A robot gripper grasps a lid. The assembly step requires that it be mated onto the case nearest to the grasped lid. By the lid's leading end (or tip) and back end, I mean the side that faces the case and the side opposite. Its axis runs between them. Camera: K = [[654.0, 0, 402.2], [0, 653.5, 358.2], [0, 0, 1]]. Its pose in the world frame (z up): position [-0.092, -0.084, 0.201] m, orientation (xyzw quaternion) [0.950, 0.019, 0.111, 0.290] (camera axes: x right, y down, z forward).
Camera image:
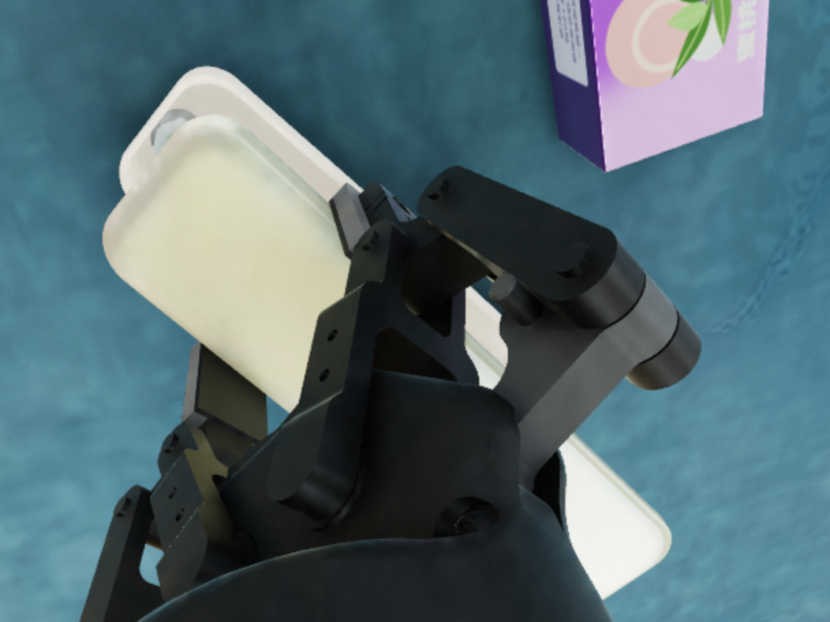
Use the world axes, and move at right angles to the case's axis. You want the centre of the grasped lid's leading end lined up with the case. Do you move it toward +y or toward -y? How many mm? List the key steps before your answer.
Move to the right ≈ 0.3 mm, along [0.93, 0.38, 0.00]
Move away from the viewer ≈ -4.5 mm, along [0.38, -0.93, 0.00]
y: 0.3 × 0.38 + -4.5 × -0.93 = 4.3 mm
Answer: +y, 4.3 mm
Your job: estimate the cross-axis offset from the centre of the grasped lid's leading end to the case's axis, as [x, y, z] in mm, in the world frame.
[-1.4, 4.3, 0.0]
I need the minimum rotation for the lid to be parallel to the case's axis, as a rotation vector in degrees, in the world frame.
[9, 11, 0]
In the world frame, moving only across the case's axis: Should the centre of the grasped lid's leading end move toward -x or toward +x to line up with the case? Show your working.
Move to the right ≈ 0.3 mm, along [0.93, 0.38, 0.00]
Move away from the viewer ≈ -4.5 mm, along [0.38, -0.93, 0.00]
x: 0.3 × 0.93 + -4.5 × 0.38 = -1.4 mm
Answer: -x
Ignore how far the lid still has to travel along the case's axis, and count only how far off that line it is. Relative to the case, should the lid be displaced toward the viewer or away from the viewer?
Toward the viewer
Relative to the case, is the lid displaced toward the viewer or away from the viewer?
Away from the viewer
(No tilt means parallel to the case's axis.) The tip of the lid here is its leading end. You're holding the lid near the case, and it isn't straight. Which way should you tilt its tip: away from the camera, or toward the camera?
toward
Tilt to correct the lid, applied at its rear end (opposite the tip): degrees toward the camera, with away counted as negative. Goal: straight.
-12°
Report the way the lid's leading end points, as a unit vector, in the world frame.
[0.19, -0.15, -0.97]
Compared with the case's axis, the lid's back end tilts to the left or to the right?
left
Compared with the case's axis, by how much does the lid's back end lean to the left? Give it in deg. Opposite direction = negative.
7
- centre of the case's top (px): (385, 307)
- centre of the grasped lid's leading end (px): (420, 405)
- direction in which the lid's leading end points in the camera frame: [-0.03, -0.42, 0.91]
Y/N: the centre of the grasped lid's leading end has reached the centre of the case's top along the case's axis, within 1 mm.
no
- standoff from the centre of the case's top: 52.9 mm
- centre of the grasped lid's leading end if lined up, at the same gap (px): (417, 394)
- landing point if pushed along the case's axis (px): (388, 317)
